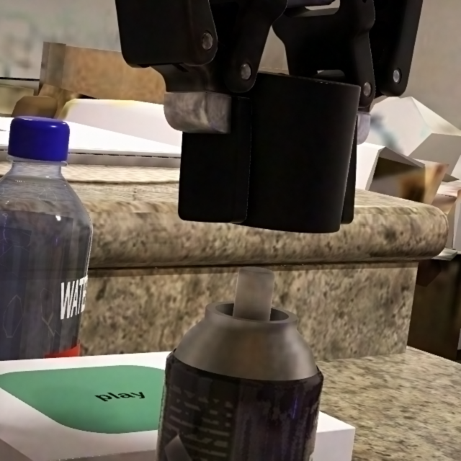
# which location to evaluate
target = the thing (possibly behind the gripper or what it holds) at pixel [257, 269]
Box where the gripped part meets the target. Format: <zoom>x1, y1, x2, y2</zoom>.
<zoom>170, 70, 390, 290</zoom>
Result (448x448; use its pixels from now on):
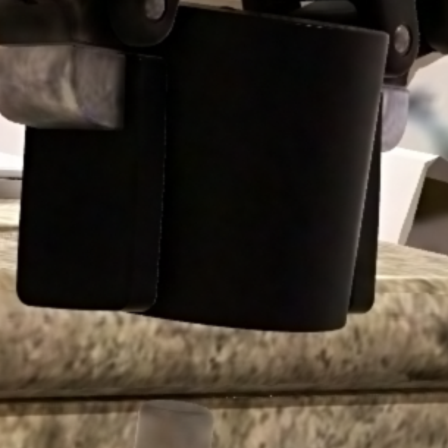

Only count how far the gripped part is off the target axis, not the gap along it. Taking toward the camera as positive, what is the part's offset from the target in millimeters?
-3 mm

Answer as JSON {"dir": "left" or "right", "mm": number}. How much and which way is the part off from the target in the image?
{"dir": "left", "mm": 1}

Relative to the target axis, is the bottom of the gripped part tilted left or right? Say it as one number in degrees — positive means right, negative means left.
-1.0

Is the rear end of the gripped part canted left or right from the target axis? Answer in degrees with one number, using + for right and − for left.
1.0

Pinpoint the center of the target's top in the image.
(177, 405)

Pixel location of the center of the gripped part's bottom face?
(183, 301)

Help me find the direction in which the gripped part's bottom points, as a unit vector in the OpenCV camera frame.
[-0.14, 0.98, 0.13]

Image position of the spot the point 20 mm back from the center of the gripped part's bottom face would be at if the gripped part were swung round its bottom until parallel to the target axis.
(199, 176)

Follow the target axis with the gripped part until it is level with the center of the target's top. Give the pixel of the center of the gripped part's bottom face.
(171, 401)
